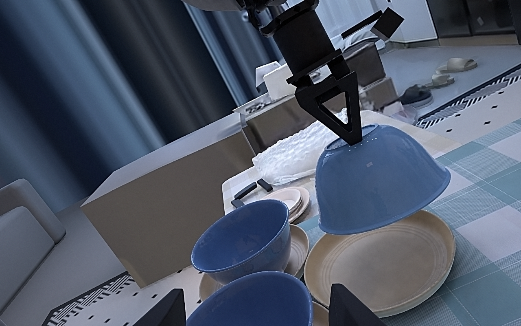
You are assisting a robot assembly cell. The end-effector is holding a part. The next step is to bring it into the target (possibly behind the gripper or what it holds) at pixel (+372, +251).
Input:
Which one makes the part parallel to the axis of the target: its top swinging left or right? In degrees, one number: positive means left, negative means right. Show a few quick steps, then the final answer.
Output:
Bottom at (380,198)
50 mm back along its center line: (363,163)
If it were straight, that would be at (366,165)
The difference has a component of 1.8 px left
At about 0.84 px/mm, that's 1.8 / 0.84 = 2.1 mm
Its top leans asin(2.1 / 50) = 2° that way, so its bottom points right
Final answer: -2

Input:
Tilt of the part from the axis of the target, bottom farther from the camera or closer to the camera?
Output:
closer

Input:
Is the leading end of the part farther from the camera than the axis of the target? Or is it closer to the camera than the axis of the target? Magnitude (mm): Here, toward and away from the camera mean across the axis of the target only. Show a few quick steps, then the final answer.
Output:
Bottom at (380,198), target at (372,251)
Gap along the axis ≈ 67.0 mm
Pushed straight in, it lands at (397,239)
Its miss has a component of 3.6 px farther from the camera
Scale that way ≈ 0.49 px/mm
Offset = 3.6 / 0.49 = 7.3 mm
Final answer: 7.3 mm farther

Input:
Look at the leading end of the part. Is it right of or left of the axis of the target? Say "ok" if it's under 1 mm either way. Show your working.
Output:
Bottom at (380,198), target at (372,251)
Gap along the axis ≈ 67.0 mm
Pushed straight in, it lands at (397,239)
Its miss has a component of 27.6 px right
Scale that way ≈ 0.78 px/mm
Offset = 27.6 / 0.78 = 35.4 mm
Final answer: right

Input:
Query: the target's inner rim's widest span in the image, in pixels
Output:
152

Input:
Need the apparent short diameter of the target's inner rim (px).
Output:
98

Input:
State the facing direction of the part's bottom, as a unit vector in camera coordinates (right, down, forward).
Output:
[0.46, 0.88, 0.12]

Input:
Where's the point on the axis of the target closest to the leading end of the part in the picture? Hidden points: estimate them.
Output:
(354,211)
